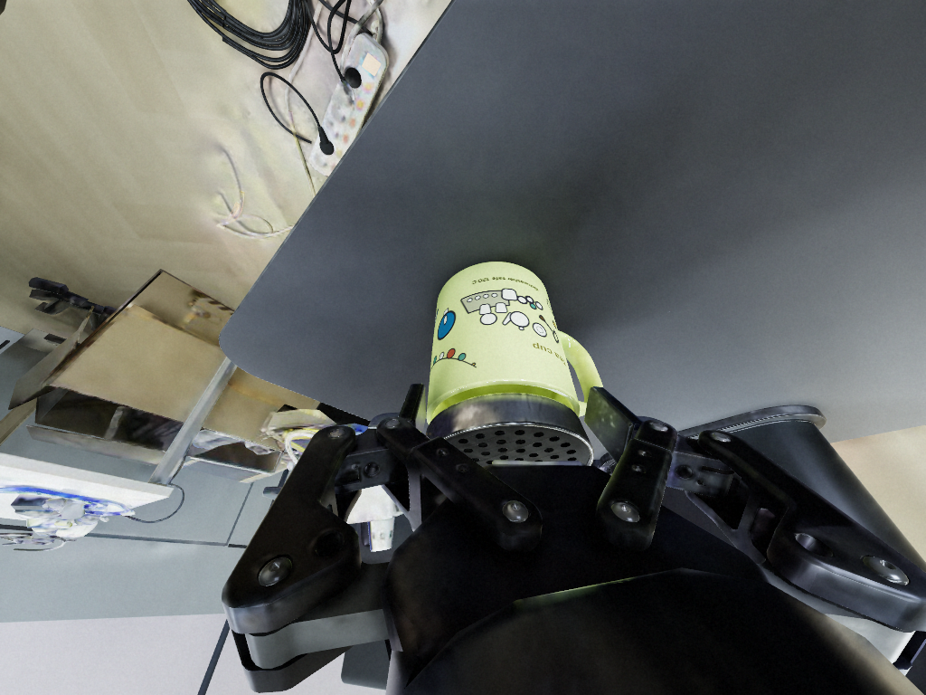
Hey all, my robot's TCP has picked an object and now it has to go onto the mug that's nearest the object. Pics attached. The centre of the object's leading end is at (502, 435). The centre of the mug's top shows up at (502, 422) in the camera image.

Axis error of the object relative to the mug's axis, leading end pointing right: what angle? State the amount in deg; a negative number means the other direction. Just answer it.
-1
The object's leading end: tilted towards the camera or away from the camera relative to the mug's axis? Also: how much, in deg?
Away, 5°
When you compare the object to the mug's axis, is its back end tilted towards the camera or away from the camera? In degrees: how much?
Towards, 5°
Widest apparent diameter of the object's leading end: 154 px
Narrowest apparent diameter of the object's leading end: 75 px
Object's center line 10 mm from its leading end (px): (504, 452)
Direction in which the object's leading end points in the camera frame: [-0.01, -0.72, 0.70]
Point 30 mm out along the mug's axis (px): (507, 477)
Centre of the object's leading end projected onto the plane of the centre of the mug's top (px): (501, 425)
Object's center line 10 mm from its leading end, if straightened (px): (503, 453)
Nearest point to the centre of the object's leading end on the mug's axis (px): (503, 432)
